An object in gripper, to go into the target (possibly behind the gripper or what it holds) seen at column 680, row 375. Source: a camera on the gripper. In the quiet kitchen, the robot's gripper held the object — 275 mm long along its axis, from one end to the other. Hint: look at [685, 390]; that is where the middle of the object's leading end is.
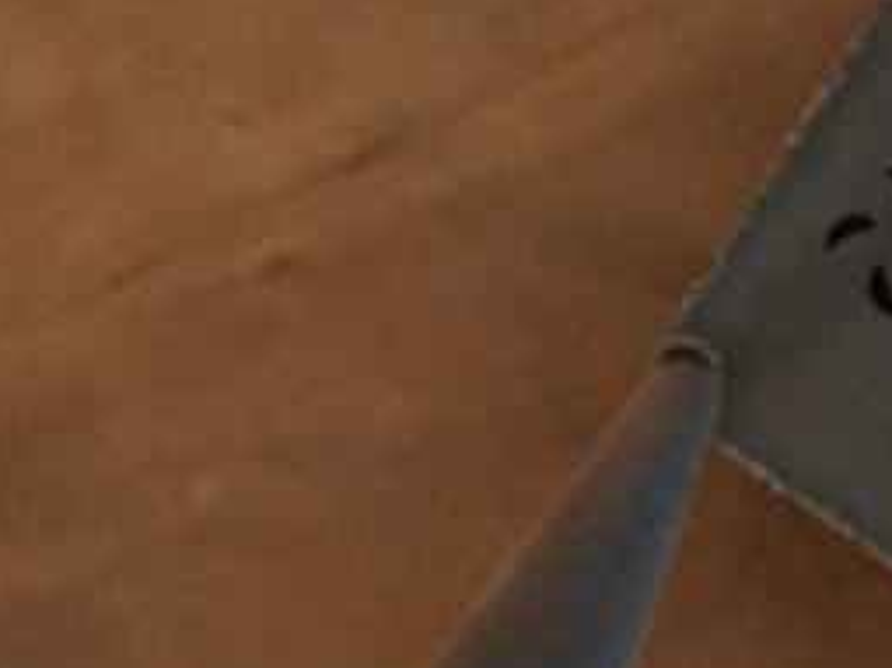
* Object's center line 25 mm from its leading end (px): [675, 409]
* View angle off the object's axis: 9.1 degrees
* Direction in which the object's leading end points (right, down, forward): [0.02, -0.09, 1.00]
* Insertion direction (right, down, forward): [0.25, 0.13, 0.96]
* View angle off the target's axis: 18.9 degrees
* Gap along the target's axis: 8.0 mm
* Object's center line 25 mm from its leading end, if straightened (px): [644, 379]
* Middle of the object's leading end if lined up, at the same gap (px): [668, 371]
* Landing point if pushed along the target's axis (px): [697, 393]
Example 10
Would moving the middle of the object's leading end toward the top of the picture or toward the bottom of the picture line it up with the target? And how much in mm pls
2.7 mm up
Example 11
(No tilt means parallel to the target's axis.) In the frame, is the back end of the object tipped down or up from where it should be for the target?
down
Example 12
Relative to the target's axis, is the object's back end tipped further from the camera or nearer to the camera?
Nearer
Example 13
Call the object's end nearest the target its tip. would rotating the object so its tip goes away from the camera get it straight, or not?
no
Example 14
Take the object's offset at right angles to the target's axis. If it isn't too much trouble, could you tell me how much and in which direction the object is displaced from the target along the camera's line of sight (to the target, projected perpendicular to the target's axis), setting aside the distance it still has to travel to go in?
4.7 mm toward the camera
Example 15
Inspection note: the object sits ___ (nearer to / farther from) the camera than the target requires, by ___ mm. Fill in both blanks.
Nearer to, 4.7 mm
